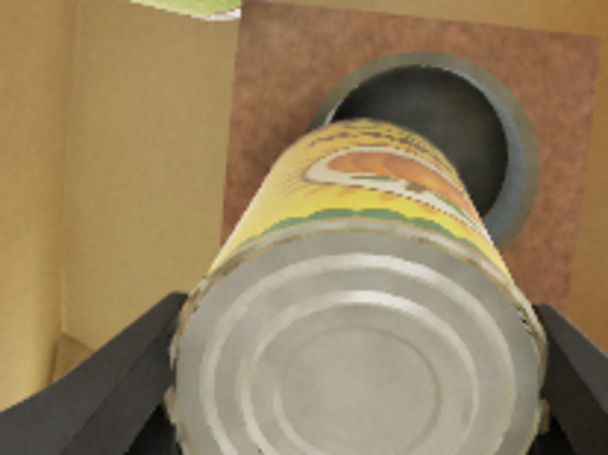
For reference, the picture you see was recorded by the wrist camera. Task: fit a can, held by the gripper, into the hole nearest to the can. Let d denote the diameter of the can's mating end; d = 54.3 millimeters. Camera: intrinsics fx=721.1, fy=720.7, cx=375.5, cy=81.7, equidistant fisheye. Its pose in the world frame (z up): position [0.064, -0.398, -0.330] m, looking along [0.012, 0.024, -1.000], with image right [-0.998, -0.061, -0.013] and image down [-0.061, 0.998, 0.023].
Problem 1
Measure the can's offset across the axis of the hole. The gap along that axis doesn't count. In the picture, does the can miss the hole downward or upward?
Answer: It misses downward in the picture.
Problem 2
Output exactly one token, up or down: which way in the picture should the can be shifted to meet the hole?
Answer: up
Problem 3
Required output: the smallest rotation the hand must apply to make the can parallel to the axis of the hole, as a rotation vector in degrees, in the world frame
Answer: [4, 1, 0]
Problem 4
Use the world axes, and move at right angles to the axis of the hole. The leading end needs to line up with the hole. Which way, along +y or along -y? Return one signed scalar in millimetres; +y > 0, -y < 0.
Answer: -13
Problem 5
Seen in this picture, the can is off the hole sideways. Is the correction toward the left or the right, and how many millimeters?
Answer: Toward the right, 15 mm
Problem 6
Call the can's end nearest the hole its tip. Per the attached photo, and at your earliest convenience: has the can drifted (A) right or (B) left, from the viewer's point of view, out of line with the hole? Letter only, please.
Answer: B
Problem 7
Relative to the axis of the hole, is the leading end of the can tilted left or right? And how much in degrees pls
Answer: left, 1°
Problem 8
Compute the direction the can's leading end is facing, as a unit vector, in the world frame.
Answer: [0.02, -0.07, -1.00]
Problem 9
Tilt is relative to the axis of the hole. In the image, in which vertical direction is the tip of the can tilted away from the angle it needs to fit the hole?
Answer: Up
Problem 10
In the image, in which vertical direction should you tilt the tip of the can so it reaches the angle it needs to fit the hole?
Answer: Down
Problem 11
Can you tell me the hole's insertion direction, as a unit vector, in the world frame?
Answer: [0.00, 0.00, -1.00]
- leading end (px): [363, 224]
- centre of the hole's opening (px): [420, 172]
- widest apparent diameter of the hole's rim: 214 px
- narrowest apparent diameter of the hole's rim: 208 px
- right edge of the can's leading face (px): [470, 223]
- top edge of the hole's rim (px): [420, 64]
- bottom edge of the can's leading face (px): [363, 322]
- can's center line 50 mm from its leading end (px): [360, 301]
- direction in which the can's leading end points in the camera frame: [-0.01, -0.10, 1.00]
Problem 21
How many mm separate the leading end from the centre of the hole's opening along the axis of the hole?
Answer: Unclear when looking along the axis: about 0 to 19 mm. A look from the side would settle it.
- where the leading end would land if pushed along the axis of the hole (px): [364, 218]
